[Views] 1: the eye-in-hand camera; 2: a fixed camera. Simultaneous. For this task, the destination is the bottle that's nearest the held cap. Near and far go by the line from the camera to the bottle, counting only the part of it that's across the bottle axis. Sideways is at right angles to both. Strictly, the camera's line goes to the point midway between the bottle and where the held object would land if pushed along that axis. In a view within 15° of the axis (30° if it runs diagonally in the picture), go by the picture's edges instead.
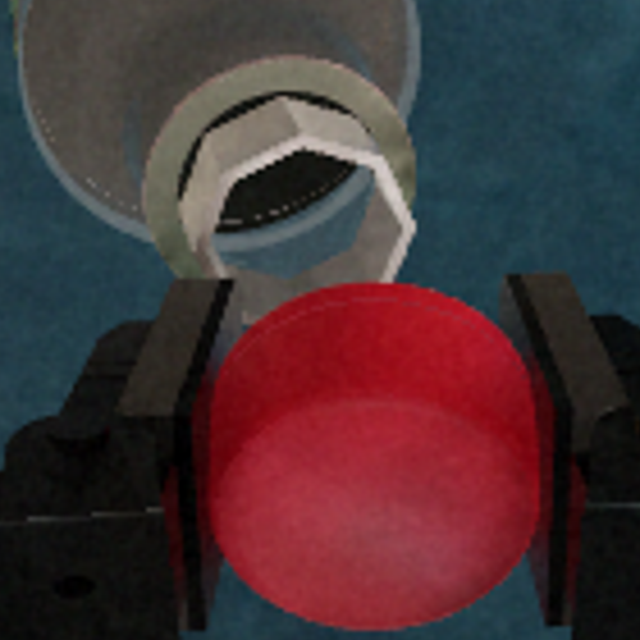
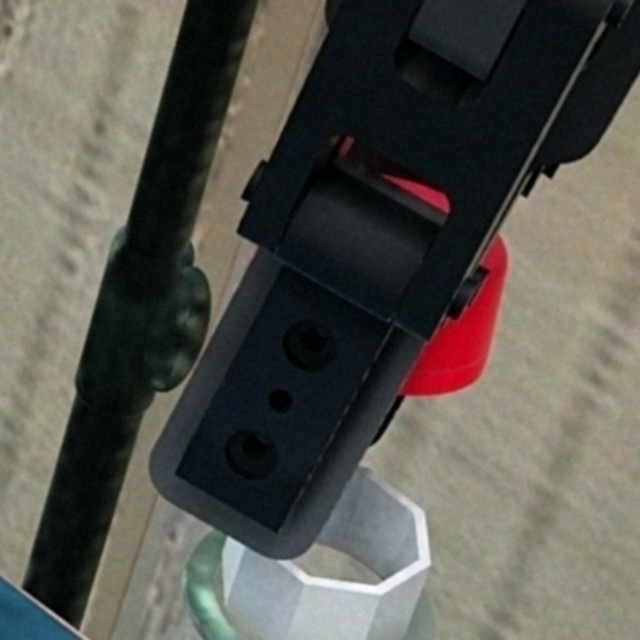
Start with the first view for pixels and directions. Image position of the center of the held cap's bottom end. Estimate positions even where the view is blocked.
(372, 414)
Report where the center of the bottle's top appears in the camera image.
(305, 239)
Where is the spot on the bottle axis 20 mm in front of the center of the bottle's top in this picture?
(346, 326)
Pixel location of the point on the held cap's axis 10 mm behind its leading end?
(373, 482)
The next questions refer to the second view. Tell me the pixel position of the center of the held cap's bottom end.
(361, 336)
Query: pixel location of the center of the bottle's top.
(337, 524)
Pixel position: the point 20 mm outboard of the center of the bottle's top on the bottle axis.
(378, 406)
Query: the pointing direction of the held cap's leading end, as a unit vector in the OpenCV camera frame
[-0.23, 0.87, 0.45]
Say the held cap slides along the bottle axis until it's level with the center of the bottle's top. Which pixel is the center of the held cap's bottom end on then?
(302, 511)
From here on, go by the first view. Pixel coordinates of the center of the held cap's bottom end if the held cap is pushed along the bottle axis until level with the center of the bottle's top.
(309, 277)
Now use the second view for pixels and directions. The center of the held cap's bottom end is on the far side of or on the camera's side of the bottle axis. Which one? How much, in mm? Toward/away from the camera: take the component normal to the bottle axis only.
0 mm
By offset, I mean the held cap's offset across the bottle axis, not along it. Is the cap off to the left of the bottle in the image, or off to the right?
It's off to the left.
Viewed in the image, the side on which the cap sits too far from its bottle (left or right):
Left
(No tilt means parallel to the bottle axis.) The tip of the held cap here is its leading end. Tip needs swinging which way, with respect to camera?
Away from the camera.
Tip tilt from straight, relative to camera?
13.9° toward the camera.
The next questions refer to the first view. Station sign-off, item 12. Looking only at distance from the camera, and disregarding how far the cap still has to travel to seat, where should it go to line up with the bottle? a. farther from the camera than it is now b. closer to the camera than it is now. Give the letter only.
b
